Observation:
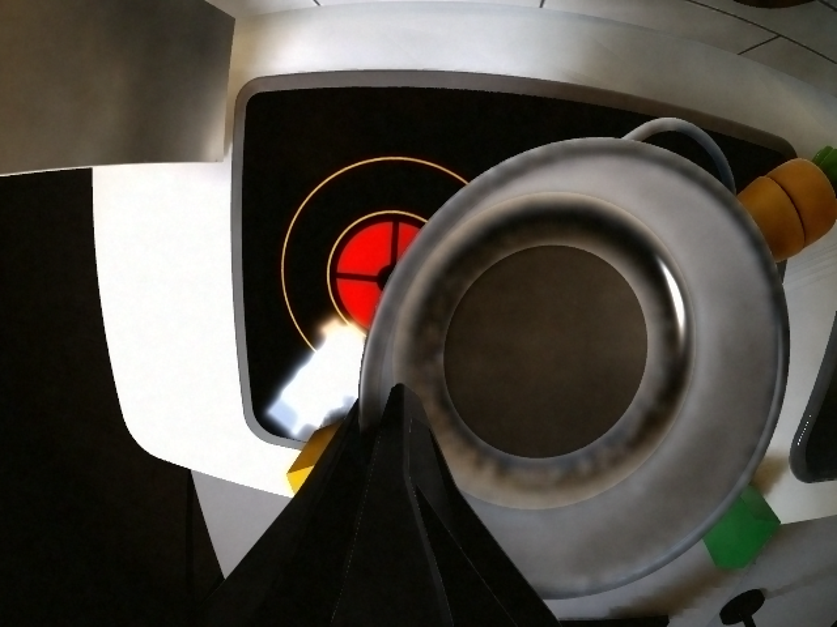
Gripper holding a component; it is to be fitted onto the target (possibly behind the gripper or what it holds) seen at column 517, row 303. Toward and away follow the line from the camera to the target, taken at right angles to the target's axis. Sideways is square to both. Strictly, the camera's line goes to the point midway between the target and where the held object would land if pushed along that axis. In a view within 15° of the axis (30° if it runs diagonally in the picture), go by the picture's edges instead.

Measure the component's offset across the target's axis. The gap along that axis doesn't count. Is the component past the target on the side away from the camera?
Yes
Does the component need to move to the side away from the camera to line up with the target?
No
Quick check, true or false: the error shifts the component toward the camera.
False
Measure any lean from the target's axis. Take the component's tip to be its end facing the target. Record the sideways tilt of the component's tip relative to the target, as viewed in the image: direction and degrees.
Left, 13°
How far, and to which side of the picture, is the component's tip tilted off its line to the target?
13° to the left
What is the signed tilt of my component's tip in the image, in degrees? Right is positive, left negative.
-13°
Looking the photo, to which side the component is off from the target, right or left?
Right
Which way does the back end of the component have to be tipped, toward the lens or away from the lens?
Away from the lens
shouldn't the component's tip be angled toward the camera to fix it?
yes
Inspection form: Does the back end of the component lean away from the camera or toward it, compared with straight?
The back end leans 6° toward the camera.
